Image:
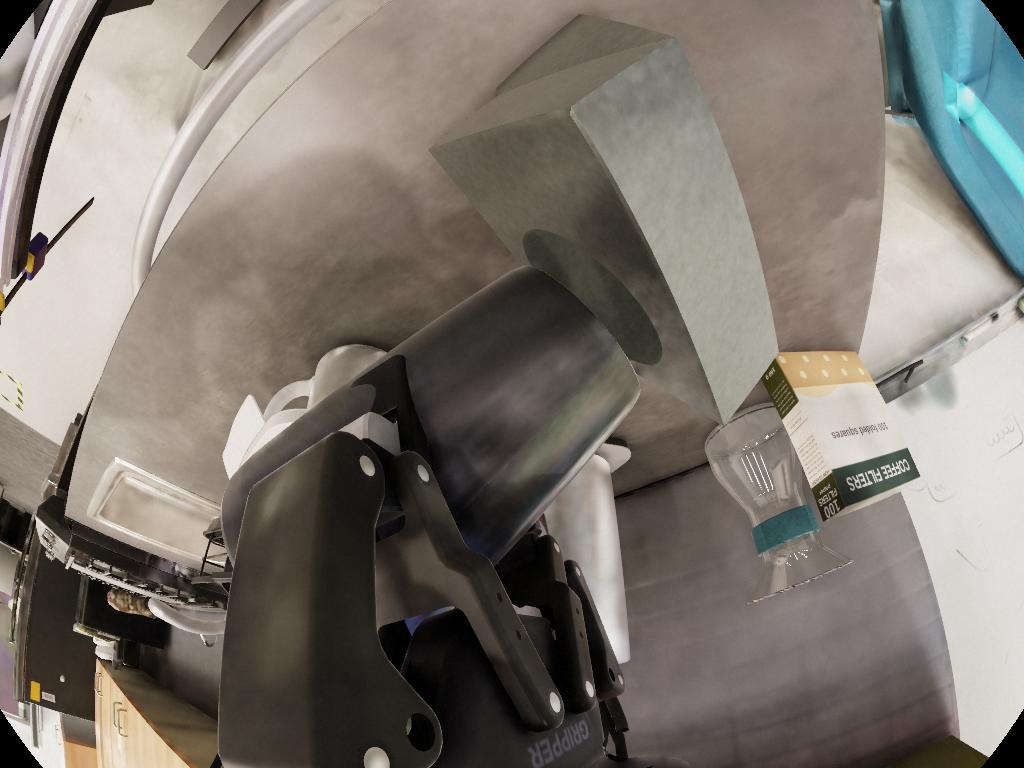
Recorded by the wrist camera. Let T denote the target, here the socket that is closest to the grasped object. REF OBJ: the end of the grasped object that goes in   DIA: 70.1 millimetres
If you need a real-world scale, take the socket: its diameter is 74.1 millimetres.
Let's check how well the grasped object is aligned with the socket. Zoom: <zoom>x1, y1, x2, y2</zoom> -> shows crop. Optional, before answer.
<zoom>400, 120, 840, 560</zoom>
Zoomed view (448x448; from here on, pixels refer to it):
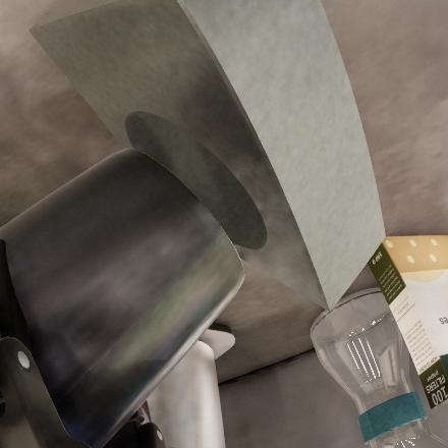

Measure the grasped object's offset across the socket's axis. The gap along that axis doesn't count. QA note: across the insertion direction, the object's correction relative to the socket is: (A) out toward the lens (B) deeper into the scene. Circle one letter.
B

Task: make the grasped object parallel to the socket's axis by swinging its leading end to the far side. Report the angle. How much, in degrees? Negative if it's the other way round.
0.6

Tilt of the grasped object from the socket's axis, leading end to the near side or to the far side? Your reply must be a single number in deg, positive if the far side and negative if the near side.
-0.6

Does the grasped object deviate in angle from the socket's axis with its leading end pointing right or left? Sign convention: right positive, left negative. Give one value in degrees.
4.2

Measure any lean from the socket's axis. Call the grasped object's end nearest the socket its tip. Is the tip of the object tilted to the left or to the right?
The tip is tilted to the right.
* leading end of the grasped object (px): (182, 216)
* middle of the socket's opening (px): (193, 183)
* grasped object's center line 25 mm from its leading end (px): (127, 266)
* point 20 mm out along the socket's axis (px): (158, 219)
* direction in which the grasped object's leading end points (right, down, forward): [0.74, -0.67, 0.02]
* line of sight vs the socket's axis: 72.3°

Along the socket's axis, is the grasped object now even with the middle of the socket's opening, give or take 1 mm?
no
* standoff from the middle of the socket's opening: 18.0 mm
